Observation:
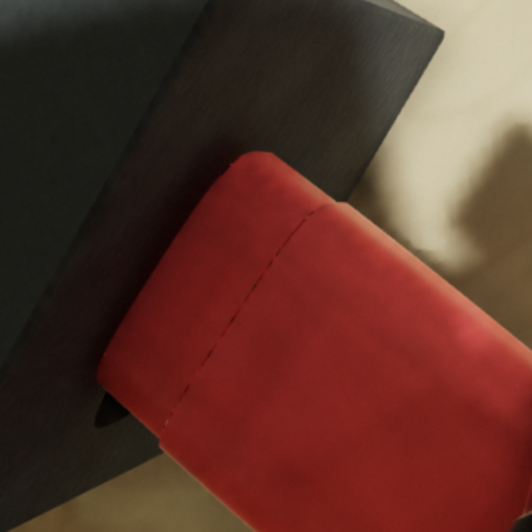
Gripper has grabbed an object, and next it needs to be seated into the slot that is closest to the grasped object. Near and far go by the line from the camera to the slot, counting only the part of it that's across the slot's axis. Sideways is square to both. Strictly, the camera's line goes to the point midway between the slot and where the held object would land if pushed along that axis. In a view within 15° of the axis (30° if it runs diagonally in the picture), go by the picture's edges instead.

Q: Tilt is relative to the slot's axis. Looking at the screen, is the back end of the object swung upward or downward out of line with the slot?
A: downward

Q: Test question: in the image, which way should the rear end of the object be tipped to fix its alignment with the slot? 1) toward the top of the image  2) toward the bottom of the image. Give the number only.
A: 1

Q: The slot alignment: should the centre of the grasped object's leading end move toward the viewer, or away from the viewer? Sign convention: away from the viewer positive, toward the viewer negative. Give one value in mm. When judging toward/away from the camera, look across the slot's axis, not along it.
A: 18.4

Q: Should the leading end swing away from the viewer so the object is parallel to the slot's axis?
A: No

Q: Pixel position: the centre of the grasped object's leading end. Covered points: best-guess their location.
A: (184, 265)

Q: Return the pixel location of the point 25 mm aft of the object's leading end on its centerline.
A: (316, 376)

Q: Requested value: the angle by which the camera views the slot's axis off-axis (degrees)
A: 73

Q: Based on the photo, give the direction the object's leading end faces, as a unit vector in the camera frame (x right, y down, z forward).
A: [-0.76, -0.57, 0.33]

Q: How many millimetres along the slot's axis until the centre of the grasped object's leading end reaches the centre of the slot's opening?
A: 2.6 mm

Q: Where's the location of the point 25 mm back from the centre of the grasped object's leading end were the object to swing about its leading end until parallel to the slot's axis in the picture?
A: (325, 366)

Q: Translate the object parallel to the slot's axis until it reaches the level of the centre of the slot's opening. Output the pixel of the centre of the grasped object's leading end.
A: (170, 255)
